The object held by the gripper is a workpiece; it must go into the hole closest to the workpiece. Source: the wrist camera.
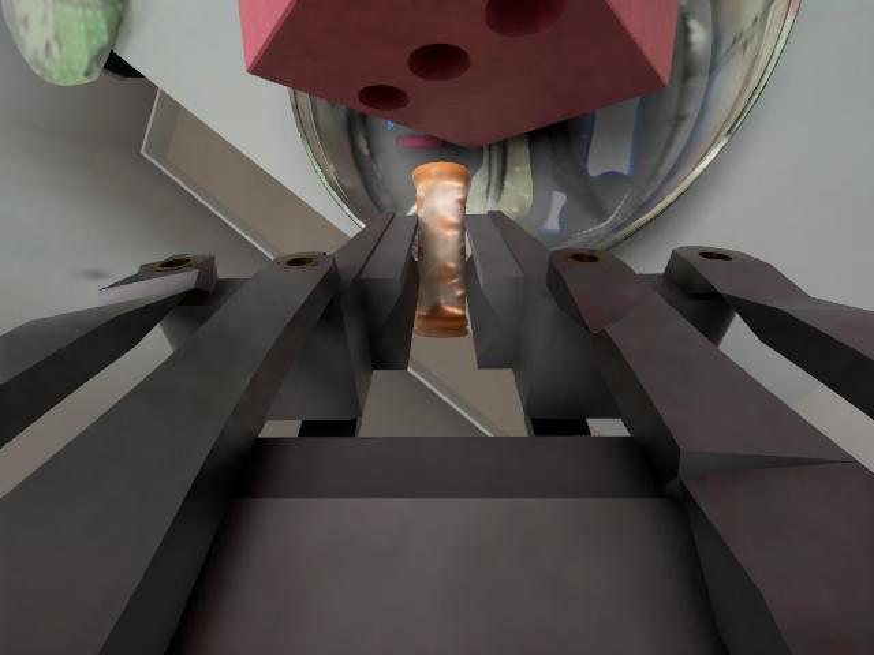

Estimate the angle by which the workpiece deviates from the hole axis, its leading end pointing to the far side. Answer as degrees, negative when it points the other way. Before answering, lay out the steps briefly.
If it were straight, the workpiece would be seen about 77° from end-on
It's seen about 71° from end-on
Its rear end leans 77 - 71 = 6° to the near side, so its leading end points to the far side
Answer: 6
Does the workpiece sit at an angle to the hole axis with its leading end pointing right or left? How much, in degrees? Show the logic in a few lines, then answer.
Leading end at (441, 172)
50 mm back along its center line: (441, 319)
If it were straight, that would be at (441, 317)
The difference has a component of 0.4 px left
At about 2.75 px/mm, that's 0.4 / 2.75 = 0.1 mm
Its rear end leans asin(0.1 / 50) = 0° that way
Answer: 0°
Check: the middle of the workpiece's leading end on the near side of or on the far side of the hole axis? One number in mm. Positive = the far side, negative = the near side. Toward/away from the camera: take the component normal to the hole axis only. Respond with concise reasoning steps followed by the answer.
Leading end at (441, 172), hole at (439, 63)
Gap along the axis ≈ 32.9 mm
Pushed straight in, it lands at (440, 60)
Its miss has a component of 3.3 px to the near side
Scale that way ≈ 1.86 px/mm
Offset = 3.3 / 1.86 = 1.8 mm
Answer: -1.8
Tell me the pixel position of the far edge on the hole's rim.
(439, 80)
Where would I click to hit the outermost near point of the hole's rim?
(438, 43)
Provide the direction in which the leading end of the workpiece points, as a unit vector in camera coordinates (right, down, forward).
[0.00, -0.99, -0.11]
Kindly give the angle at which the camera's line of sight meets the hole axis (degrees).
63°
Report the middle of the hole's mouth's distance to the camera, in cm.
13.4 cm
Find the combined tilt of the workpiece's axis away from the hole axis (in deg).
6°
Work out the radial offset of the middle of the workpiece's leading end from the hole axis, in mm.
1.9 mm
